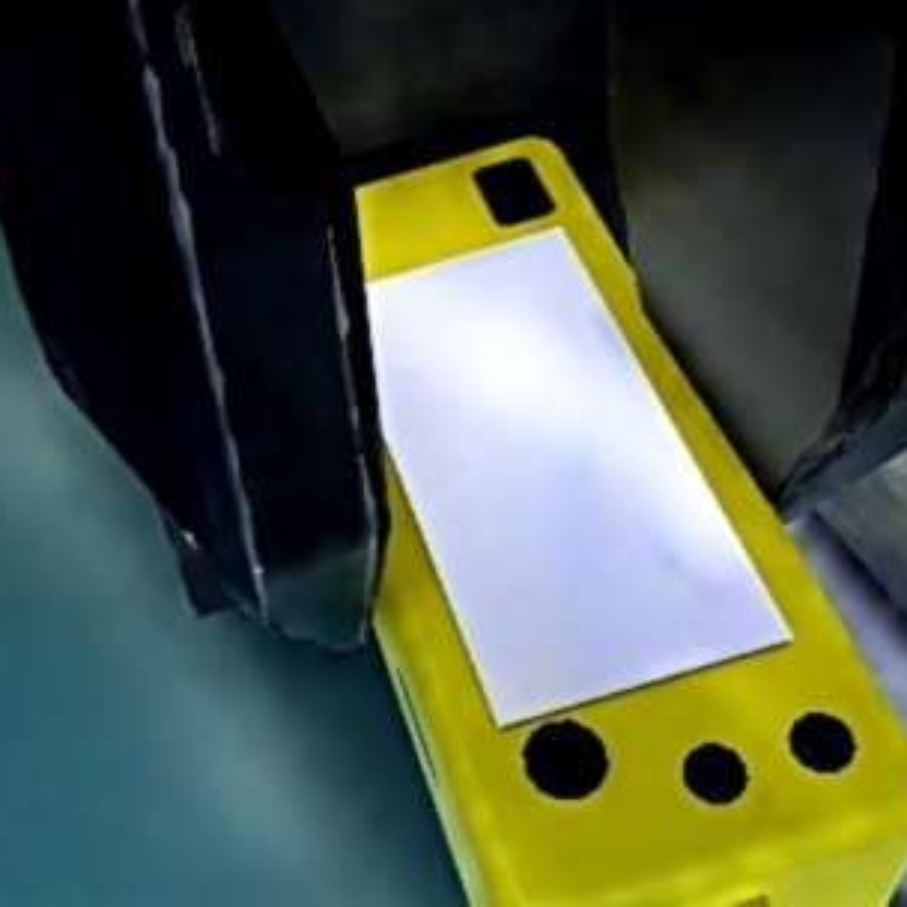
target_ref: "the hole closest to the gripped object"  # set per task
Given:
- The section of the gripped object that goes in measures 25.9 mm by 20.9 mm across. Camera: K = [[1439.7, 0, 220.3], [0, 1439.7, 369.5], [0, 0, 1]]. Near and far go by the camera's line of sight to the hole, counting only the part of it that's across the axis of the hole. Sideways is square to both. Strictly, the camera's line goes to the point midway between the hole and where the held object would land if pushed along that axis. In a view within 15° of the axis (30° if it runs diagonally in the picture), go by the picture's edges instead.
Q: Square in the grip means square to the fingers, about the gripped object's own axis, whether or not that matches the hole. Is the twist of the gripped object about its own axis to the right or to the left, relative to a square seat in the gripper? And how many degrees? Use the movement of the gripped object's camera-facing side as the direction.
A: Left, 2.4°
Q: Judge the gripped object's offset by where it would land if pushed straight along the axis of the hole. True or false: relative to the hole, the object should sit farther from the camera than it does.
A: True
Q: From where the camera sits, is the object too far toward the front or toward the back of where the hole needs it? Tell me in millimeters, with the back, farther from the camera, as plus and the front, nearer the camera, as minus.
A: -1 mm
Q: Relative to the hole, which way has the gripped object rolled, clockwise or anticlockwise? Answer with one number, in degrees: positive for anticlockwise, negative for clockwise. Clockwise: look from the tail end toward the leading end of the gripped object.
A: 0.8
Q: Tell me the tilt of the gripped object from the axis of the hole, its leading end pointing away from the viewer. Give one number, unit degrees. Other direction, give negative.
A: -4.5
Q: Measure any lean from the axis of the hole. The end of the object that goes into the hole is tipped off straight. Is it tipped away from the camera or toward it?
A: toward
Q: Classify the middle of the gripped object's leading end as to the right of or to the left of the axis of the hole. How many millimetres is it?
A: Right, 2 mm
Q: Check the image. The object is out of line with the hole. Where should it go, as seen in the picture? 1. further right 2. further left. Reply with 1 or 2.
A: 2
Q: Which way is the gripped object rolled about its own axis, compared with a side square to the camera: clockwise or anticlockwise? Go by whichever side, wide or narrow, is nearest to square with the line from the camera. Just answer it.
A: Clockwise
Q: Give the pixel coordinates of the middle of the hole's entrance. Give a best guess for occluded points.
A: [378, 255]
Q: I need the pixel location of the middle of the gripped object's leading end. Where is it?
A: [407, 250]
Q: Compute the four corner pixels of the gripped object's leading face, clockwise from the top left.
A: [249, 210], [546, 122], [547, 285], [284, 363]
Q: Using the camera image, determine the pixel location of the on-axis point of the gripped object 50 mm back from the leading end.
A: [645, 772]
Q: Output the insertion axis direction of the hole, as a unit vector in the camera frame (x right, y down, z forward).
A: [-0.21, -0.67, 0.71]
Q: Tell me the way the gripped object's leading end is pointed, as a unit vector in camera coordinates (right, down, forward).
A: [-0.22, -0.73, 0.65]
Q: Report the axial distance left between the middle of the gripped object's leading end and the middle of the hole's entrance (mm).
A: 2 mm
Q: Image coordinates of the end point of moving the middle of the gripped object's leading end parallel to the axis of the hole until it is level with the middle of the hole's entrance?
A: [399, 233]
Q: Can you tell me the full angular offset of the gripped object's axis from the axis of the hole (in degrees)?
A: 4.7°
